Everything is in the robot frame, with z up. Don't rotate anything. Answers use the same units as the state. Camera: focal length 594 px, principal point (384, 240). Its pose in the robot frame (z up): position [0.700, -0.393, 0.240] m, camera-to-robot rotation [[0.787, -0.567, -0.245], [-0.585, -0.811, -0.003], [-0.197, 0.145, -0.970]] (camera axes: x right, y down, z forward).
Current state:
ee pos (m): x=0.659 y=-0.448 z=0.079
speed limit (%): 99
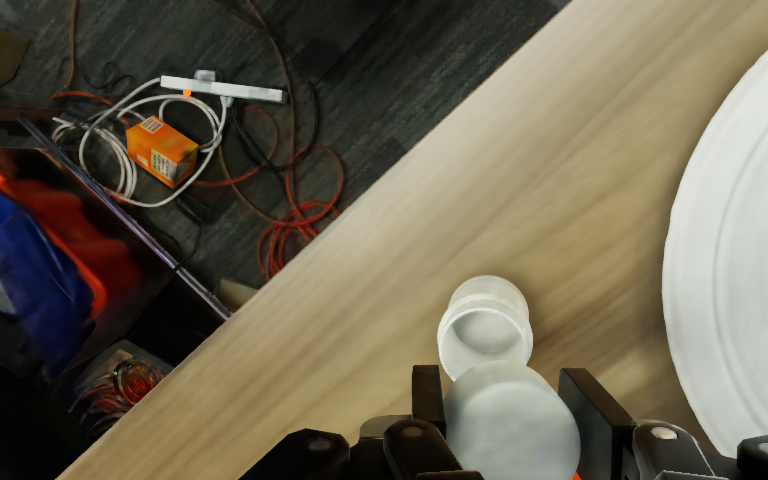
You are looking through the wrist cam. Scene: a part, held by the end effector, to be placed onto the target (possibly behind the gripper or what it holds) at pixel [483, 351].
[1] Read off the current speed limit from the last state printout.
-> 99%

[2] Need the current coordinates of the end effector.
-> x=0.659 y=-0.448 z=0.079
